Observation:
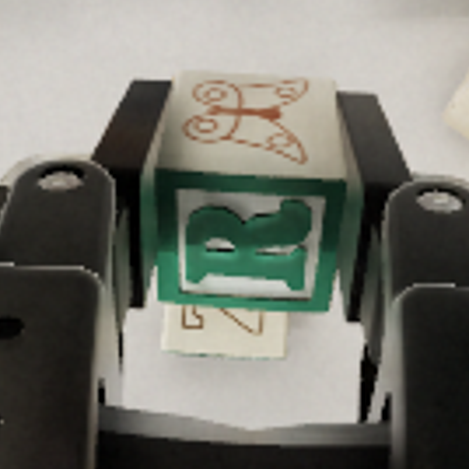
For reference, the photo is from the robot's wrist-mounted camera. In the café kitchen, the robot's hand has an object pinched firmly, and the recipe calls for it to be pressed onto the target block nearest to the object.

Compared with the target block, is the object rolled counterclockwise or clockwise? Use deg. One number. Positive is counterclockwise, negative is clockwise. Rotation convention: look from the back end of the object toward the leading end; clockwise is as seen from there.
-2

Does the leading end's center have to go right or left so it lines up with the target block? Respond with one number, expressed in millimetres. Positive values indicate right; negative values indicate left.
-0.4

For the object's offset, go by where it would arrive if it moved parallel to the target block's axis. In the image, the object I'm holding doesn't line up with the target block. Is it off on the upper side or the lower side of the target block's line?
upper

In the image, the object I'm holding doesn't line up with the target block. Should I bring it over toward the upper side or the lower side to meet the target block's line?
lower

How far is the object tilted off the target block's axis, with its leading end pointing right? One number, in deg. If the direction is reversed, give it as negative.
+2

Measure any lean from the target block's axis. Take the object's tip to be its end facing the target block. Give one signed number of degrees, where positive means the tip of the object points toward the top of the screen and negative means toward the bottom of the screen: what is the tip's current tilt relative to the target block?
-36
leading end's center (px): (246, 251)
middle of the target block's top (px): (229, 293)
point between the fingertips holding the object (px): (251, 141)
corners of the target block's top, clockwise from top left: (171, 225), (293, 234), (288, 360), (160, 352)
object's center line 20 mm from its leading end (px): (251, 166)
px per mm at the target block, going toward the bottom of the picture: 4.1
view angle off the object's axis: 46°

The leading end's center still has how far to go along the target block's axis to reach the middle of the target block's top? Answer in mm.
Can't tell exactly when looking along the axis: roughly 34 to 51 mm. A look from the side would help.
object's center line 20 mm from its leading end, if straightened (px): (260, 230)
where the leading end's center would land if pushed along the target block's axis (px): (230, 276)
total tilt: 36°
